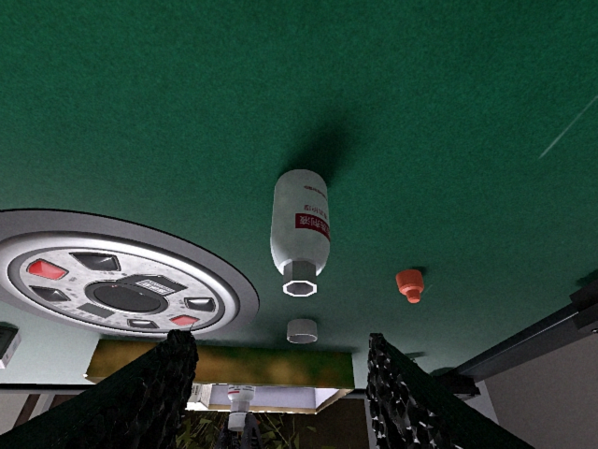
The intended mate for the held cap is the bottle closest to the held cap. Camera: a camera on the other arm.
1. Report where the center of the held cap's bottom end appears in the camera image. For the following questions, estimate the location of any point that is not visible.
(241, 415)
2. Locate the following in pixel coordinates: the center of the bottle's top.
(239, 412)
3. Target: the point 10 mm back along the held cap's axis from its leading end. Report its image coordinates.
(240, 424)
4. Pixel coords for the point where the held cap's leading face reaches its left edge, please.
(229, 414)
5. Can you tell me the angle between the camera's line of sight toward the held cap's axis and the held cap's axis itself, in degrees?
78°
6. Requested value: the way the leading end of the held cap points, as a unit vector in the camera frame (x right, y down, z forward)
[-0.01, -0.71, 0.70]
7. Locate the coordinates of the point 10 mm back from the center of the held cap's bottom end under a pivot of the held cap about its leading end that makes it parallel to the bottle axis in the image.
(240, 424)
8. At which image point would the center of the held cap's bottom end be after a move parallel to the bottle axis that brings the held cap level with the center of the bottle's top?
(241, 412)
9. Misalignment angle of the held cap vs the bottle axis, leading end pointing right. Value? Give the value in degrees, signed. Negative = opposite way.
0
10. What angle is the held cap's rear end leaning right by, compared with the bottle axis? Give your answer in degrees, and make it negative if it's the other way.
0
